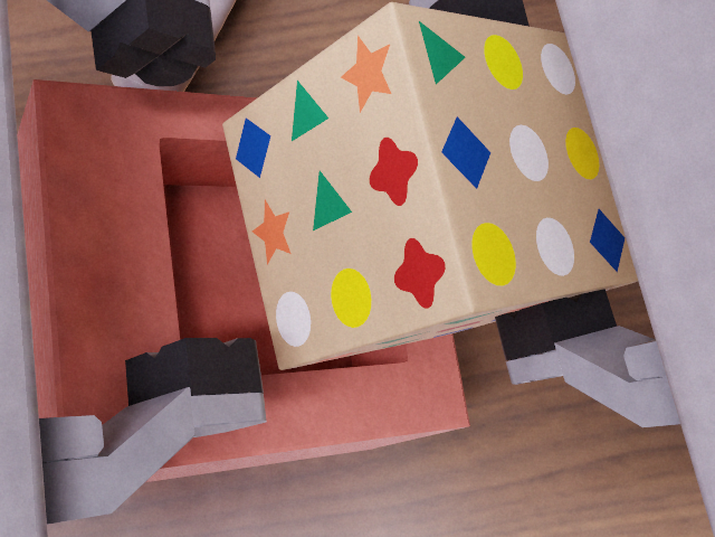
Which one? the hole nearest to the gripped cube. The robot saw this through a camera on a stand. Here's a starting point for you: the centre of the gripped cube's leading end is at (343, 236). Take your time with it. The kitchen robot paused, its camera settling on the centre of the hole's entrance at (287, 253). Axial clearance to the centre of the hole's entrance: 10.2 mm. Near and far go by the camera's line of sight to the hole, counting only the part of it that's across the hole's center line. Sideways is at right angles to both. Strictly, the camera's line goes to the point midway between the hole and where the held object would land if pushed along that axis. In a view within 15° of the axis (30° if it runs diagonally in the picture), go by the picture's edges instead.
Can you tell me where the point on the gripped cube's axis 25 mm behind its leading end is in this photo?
(415, 204)
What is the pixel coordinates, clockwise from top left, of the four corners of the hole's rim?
(158, 137), (371, 149), (408, 362), (184, 381)
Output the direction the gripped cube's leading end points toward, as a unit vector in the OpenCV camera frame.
[-0.64, 0.26, 0.72]
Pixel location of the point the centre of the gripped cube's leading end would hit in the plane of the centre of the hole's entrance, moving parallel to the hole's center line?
(325, 249)
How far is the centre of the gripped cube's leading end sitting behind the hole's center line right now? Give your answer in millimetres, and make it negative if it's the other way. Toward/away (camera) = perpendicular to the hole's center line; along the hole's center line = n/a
+9.3
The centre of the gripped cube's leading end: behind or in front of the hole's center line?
behind
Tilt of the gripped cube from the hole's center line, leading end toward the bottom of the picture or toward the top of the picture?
up
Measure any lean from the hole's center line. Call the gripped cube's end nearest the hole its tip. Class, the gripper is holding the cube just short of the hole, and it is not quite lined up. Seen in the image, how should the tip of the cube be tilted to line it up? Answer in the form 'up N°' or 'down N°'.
down 8°
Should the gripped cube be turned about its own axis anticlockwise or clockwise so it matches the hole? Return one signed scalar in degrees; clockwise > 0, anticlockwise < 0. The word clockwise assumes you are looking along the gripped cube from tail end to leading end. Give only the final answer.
+8
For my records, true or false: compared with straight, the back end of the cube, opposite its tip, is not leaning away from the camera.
False
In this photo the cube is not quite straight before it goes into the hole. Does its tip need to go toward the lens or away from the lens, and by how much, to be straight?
Away from the lens, 10°
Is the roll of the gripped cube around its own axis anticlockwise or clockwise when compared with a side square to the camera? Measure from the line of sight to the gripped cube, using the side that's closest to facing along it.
clockwise
